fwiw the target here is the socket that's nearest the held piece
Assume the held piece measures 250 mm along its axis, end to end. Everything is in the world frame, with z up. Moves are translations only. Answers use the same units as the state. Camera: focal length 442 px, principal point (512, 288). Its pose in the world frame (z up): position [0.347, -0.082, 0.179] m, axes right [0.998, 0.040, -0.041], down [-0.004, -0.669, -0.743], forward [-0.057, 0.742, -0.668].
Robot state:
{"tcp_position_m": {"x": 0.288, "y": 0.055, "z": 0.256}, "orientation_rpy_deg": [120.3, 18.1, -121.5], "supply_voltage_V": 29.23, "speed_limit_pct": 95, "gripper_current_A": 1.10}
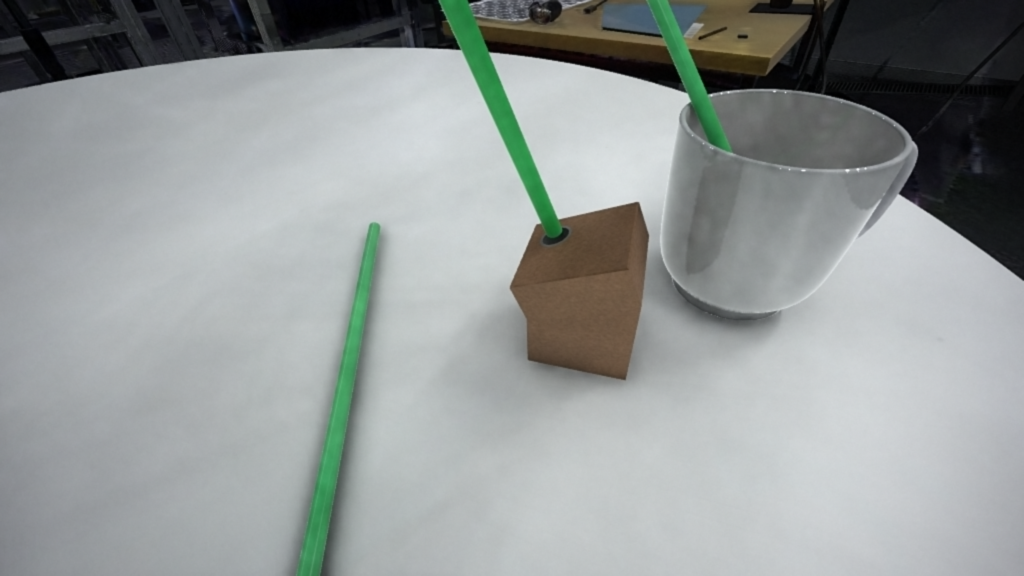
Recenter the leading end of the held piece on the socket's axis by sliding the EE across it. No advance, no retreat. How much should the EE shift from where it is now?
{"x": 0.000, "y": 0.000, "z": 0.000}

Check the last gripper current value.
1.10 A
